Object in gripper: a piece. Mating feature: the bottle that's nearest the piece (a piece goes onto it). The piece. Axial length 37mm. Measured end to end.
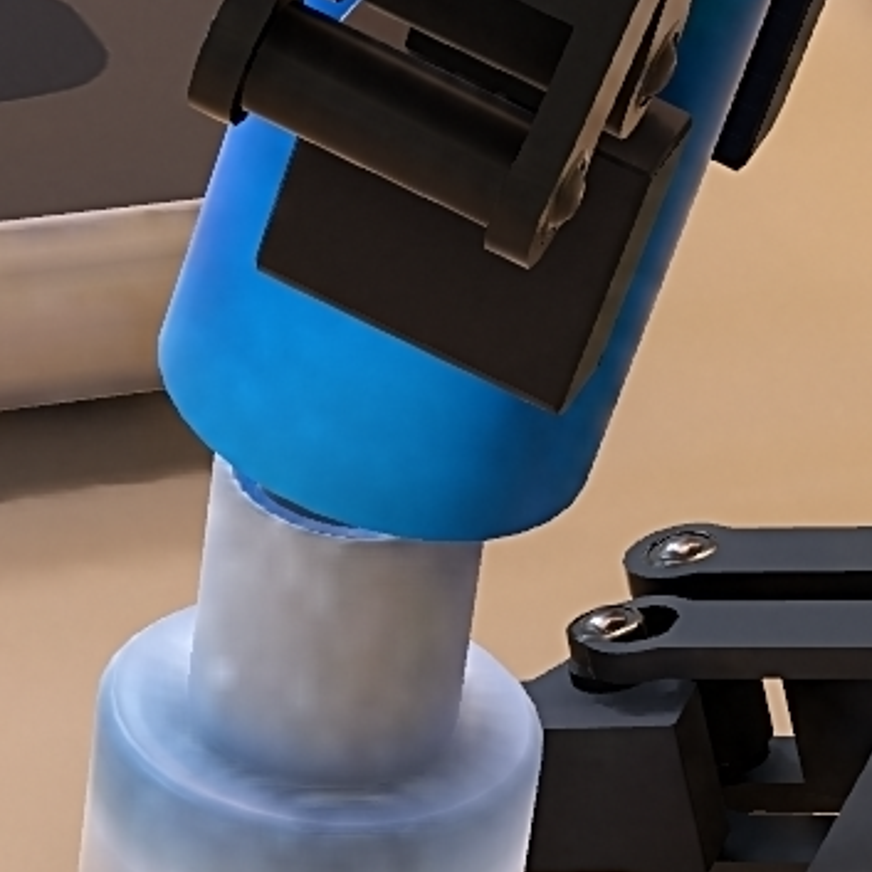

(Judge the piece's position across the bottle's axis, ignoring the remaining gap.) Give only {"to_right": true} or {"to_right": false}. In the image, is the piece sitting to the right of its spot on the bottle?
{"to_right": true}
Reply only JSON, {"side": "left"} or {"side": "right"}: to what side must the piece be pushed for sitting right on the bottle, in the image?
{"side": "left"}
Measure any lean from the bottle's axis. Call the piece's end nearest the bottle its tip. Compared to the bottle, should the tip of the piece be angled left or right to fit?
Right.
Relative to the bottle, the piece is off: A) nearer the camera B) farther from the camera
B
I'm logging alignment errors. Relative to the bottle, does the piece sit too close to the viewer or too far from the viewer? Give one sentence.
It sits too far from the viewer.
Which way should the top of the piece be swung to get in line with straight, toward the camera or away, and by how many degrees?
Away from the camera, 3.1°
